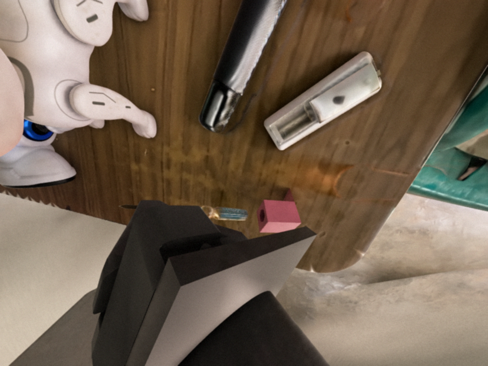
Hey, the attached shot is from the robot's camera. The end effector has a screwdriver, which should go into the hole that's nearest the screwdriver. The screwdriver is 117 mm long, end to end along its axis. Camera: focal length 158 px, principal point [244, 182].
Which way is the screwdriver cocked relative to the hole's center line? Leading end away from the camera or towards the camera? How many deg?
27.6 degrees away
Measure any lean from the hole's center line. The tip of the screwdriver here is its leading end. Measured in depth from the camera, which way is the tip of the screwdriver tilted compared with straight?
Away from the camera
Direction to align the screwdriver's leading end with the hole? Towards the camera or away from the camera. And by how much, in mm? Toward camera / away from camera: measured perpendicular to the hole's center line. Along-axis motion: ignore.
Hard to tell from this view: probably between 12 mm towards and 2 mm away. I'd look again from closer, or from another side.
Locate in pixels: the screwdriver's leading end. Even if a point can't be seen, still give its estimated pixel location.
[245, 215]
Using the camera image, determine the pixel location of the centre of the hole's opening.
[262, 215]
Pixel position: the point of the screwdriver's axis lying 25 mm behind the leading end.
[228, 213]
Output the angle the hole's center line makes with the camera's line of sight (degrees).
69.4
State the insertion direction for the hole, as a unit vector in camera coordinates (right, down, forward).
[0.97, 0.09, 0.23]
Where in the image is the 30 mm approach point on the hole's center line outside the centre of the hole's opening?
[236, 214]
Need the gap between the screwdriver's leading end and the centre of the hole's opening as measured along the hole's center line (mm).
18
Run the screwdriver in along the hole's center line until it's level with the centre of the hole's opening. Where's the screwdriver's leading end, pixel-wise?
[260, 215]
